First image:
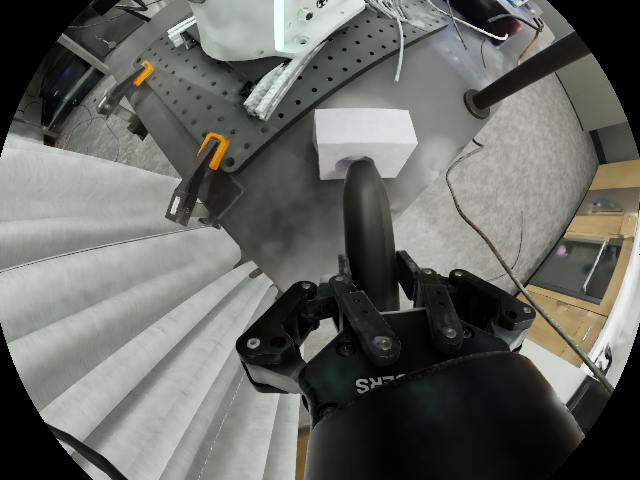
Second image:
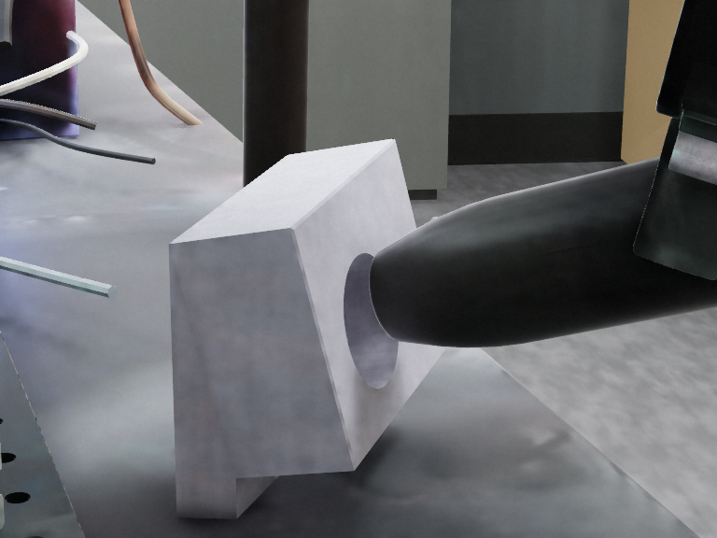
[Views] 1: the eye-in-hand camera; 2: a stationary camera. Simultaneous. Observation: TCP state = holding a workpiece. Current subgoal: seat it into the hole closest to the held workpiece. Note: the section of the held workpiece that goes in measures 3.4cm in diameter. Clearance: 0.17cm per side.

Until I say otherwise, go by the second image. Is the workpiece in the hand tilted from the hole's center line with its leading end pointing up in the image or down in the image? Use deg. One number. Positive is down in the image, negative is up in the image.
5
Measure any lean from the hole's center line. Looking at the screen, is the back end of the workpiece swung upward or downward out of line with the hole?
upward
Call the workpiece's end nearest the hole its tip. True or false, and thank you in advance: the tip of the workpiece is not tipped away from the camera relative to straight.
False
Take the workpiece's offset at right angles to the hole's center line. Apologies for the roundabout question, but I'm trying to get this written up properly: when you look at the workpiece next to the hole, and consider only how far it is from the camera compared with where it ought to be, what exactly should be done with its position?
Move it closer to the camera
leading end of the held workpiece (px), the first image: (361, 167)
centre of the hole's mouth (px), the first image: (354, 165)
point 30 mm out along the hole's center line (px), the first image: (358, 196)
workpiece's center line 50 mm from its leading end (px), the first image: (367, 219)
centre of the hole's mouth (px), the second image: (372, 320)
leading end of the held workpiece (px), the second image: (387, 296)
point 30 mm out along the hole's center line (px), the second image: (474, 309)
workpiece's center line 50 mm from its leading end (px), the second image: (556, 260)
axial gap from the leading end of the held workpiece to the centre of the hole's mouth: 4 mm
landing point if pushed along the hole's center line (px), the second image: (374, 298)
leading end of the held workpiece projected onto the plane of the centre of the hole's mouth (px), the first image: (360, 163)
